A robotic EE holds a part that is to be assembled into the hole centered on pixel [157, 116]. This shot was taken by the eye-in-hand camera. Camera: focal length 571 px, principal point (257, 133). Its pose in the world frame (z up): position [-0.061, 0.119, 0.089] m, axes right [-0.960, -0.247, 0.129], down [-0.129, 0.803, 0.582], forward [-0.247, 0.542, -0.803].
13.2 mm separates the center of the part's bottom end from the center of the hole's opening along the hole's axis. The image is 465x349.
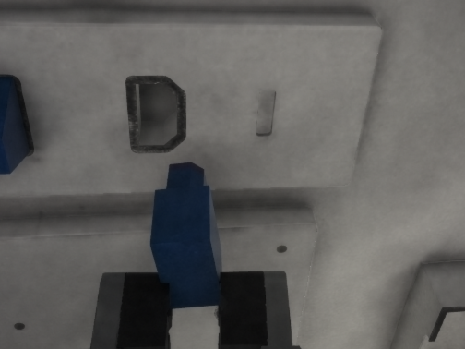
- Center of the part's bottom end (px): (191, 190)
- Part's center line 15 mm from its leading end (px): (188, 234)
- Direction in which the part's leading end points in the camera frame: [-0.04, -0.59, 0.81]
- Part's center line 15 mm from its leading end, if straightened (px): (194, 233)
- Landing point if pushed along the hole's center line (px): (189, 157)
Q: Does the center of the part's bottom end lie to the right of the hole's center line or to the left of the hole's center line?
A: Right
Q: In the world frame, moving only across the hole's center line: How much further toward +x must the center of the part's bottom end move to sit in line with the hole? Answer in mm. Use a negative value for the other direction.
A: 10.5
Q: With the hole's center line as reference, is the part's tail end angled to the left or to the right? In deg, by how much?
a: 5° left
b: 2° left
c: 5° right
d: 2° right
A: a
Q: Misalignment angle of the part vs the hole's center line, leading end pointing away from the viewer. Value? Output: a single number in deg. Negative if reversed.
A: -1
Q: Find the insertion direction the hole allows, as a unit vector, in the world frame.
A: [0.00, 0.00, -1.00]
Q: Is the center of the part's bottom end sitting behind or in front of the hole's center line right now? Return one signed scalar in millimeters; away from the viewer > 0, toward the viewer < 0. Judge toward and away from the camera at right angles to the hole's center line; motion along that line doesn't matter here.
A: 13.3
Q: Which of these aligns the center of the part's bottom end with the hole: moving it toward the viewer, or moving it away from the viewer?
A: Toward
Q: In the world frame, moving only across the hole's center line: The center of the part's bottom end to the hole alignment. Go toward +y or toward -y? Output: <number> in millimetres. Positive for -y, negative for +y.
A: 11.6
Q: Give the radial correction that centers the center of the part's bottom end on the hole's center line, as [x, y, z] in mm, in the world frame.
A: [10.5, -11.6, 0.0]
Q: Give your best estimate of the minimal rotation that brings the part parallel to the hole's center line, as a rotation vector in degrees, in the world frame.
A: [1, -5, 0]
